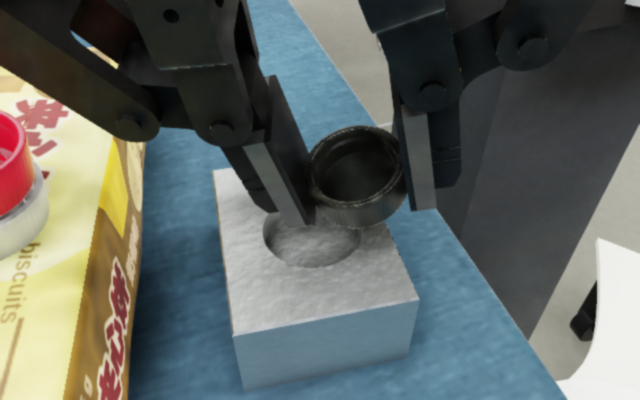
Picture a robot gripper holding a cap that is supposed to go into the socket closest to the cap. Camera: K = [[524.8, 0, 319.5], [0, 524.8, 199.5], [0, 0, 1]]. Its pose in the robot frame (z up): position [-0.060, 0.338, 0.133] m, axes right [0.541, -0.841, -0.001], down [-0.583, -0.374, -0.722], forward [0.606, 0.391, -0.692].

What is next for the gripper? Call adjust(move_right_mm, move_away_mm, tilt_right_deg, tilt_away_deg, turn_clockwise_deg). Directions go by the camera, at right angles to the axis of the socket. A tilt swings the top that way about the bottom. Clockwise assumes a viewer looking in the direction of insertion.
adjust(-13.4, -8.1, 14, 13, 0)
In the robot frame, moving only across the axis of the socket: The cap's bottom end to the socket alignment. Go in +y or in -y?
+y
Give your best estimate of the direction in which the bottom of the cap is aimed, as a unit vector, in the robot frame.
[0.31, -0.09, -0.95]
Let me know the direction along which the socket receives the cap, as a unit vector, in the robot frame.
[0.00, 0.00, -1.00]
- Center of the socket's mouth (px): [312, 228]
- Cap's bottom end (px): [361, 189]
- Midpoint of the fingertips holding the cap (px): [356, 177]
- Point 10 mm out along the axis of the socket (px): [312, 203]
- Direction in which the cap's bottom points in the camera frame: [0.25, 0.54, 0.81]
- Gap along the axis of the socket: 8 mm
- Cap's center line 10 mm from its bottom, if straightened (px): [363, 161]
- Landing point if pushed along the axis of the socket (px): [359, 210]
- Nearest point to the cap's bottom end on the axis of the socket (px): [312, 207]
